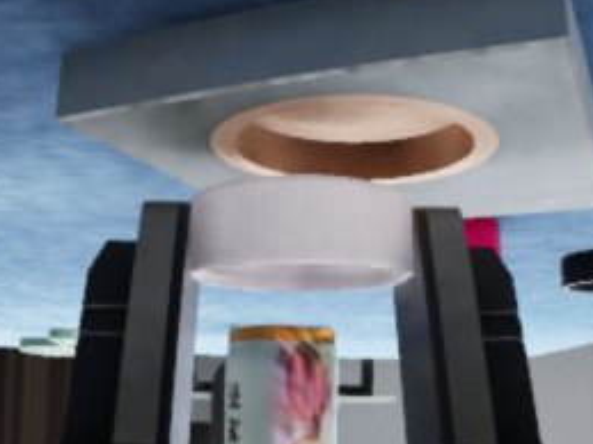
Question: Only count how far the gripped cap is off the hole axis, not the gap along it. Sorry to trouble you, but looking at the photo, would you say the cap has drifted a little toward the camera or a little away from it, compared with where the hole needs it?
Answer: toward
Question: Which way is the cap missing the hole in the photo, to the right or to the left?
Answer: It's missing it to the left.
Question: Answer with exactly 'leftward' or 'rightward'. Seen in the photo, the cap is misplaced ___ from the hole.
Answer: leftward
